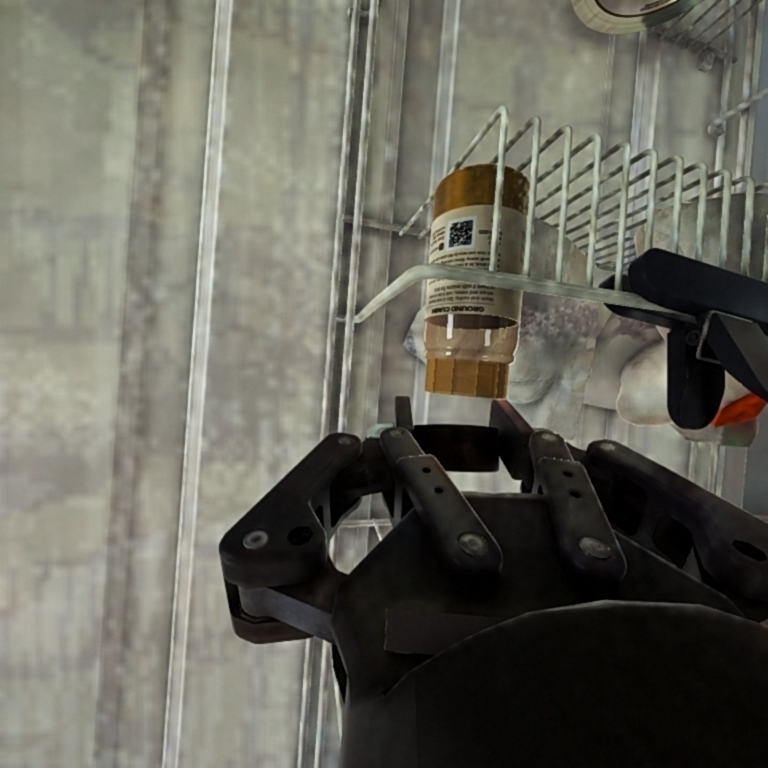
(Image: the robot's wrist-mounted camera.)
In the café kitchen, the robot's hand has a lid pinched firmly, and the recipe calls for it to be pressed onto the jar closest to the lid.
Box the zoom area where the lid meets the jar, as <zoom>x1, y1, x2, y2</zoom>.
<zoom>390, 350, 560, 520</zoom>
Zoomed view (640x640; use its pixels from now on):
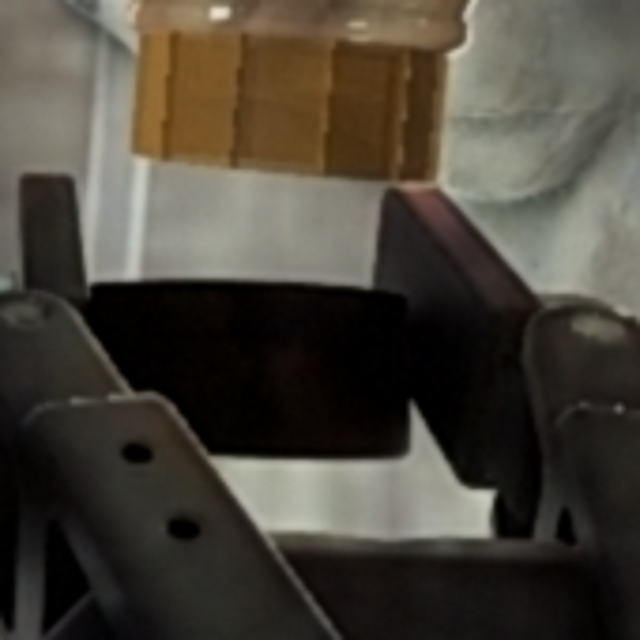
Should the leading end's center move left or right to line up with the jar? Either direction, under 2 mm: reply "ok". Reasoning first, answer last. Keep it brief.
Leading end at [228, 296], jar at [280, 167]
Gap along the axis ≈ 17.3 mm
Pushed straight on, it lands at [239, 164]
Its miss has a component of 41.7 px left
Scale that way ≈ 7.92 px/mm
Offset = 41.7 / 7.92 = 5.3 mm
=> right
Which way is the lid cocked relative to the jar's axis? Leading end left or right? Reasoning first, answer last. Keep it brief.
Leading end at [228, 296]
10 mm back along its center line: [228, 374]
If it were straight, that would be at [221, 372]
The difference has a component of 7.0 px right
At about 7.9 px/mm, that's 7.0 / 7.9 = 0.9 mm
Its back end leans asin(0.9 / 10) = 5° that way, so its leading end points left
=> left
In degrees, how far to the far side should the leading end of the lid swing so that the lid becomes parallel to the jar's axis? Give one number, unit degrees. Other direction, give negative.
-13
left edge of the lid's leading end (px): [58, 293]
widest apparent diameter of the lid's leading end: 347 px
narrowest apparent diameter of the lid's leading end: 30 px
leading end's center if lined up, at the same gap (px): [269, 300]
